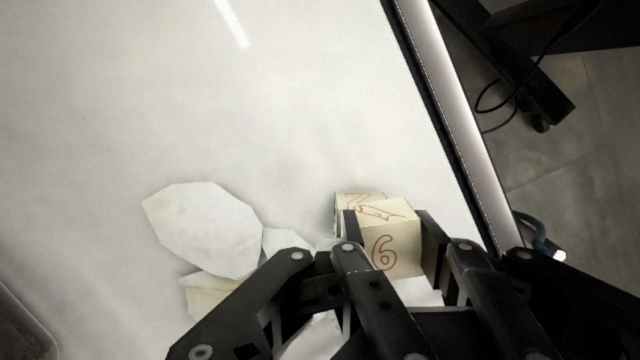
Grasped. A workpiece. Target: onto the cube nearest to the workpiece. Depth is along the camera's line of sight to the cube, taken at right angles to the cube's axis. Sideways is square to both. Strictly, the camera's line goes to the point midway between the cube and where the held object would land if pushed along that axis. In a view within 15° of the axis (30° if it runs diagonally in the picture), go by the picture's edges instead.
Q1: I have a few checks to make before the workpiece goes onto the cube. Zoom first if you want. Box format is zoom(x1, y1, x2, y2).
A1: zoom(290, 120, 460, 290)
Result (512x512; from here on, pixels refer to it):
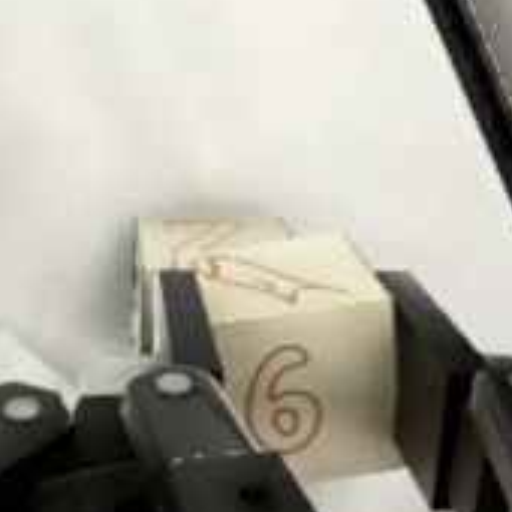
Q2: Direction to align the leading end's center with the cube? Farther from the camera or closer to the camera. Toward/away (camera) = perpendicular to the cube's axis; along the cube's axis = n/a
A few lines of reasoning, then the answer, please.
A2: Leading end at (265, 319), cube at (223, 342)
Gap along the axis ≈ 1.7 mm
Pushed straight on, it lands at (263, 315)
Its miss has a component of 11.9 px closer to the camera
Scale that way ≈ 4.98 px/mm
Offset = 11.9 / 4.98 = 2.4 mm
So: Farther
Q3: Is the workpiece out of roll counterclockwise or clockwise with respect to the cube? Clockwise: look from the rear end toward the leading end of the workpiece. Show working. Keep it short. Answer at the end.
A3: Across its leading end, its midline runs from (181, 331) to (349, 307)
Matched to the cube, that would run from (181, 319) to (349, 319)
So it's rolled about 9° counterclockwise
So: Counterclockwise
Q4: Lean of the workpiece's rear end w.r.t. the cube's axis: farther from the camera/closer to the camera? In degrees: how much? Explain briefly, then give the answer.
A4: If it were straight, the workpiece would be seen about 27° from end-on
It's seen about 26° from end-on
Its rear end leans 27 - 26 = 1° closer to the camera, so its leading end points farther from the camera
So: Closer, 1 degree
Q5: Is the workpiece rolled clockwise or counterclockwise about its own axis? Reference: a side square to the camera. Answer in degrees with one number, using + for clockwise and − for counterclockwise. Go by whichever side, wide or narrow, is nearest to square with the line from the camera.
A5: 15
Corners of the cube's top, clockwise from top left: (140, 266), (312, 265), (301, 414), (138, 414)
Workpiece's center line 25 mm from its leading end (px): (294, 385)
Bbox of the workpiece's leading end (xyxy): [170, 230, 355, 404]
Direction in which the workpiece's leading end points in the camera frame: [-0.01, -0.28, 0.96]
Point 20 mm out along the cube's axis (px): (239, 395)
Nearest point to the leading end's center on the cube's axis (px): (224, 346)
